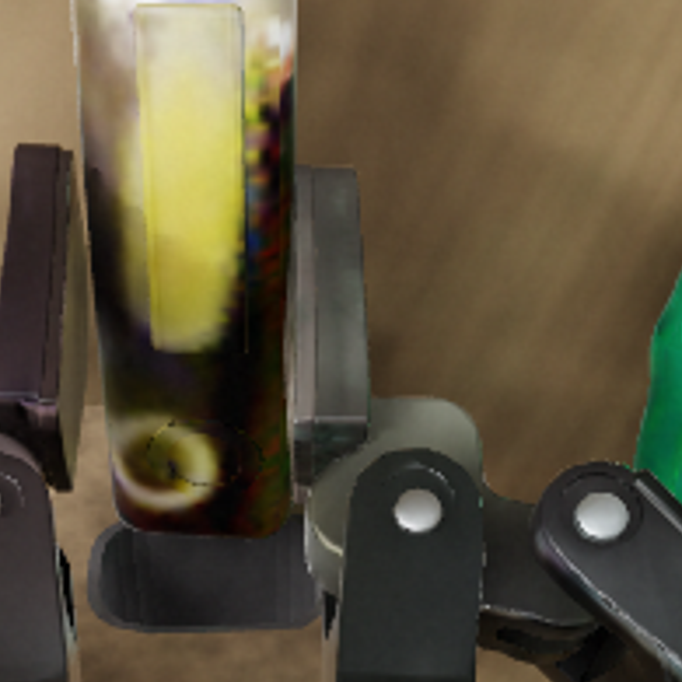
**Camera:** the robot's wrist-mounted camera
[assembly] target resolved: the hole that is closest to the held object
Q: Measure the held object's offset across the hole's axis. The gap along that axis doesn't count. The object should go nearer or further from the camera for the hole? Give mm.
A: Nearer, 9.2 mm.
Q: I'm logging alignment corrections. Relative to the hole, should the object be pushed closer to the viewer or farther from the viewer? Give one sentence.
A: It should be pushed closer to the viewer.
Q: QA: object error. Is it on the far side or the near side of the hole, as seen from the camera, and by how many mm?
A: Far side, 9.2 mm
